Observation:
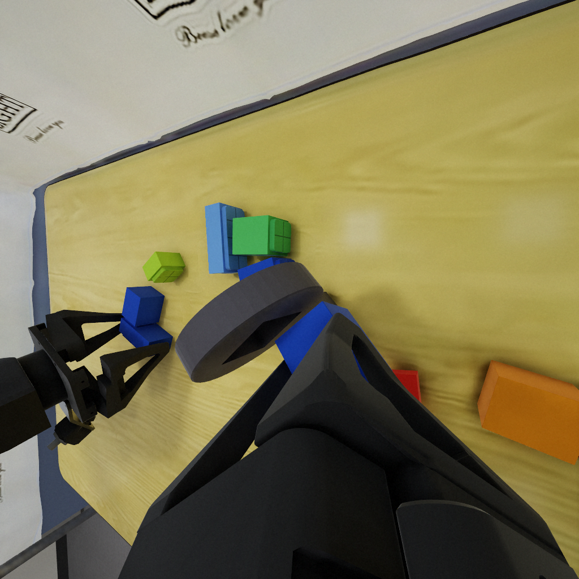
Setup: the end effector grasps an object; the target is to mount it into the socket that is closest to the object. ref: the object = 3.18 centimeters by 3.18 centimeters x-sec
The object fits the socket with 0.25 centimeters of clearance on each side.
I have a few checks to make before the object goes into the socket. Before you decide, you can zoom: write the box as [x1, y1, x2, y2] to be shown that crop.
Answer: [150, 180, 450, 480]
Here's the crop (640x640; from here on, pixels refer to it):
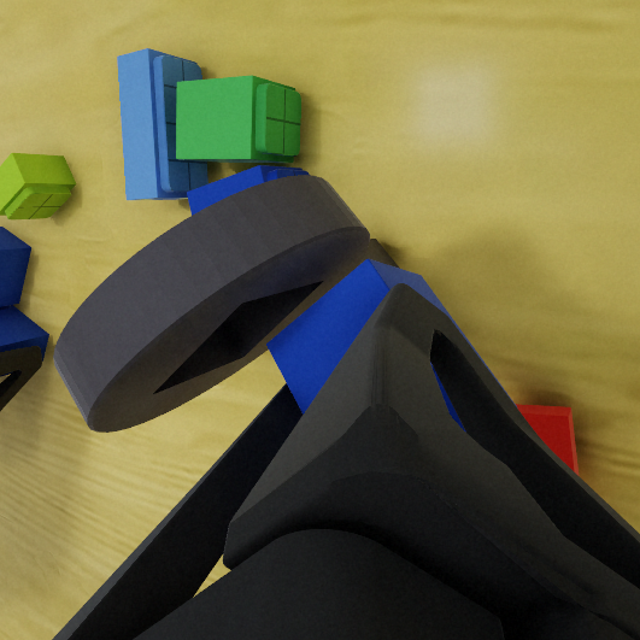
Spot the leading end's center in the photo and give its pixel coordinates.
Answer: (347, 307)
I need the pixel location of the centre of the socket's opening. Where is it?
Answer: (242, 334)
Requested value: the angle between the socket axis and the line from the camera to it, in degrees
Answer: 78°
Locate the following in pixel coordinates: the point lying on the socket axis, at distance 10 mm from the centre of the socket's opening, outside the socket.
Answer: (265, 367)
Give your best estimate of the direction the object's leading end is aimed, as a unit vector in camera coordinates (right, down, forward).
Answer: [-0.47, -0.75, 0.46]
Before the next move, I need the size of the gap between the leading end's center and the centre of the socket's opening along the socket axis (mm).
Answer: 11.1 mm
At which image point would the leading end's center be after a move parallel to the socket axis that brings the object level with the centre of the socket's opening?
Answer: (320, 272)
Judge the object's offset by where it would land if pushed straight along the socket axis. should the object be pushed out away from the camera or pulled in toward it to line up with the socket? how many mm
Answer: pushed out away from the camera, 5.0 mm
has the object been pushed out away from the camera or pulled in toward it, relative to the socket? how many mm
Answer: pulled in toward the camera, 5.0 mm
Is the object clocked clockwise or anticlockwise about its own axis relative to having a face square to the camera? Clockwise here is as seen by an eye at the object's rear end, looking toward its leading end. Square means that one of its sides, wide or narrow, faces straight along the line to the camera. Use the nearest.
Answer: Anticlockwise
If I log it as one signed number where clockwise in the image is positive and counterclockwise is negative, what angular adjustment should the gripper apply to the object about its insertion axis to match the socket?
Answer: -7°
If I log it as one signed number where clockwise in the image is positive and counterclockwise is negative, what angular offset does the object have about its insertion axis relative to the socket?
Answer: 7°
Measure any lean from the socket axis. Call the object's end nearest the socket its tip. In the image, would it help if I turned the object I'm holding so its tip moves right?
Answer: No
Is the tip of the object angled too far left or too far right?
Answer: Too far right
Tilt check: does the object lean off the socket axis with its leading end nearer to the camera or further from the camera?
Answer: Further
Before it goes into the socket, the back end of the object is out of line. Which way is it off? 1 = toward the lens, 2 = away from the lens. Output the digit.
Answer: 1
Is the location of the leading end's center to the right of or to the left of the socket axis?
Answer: Right
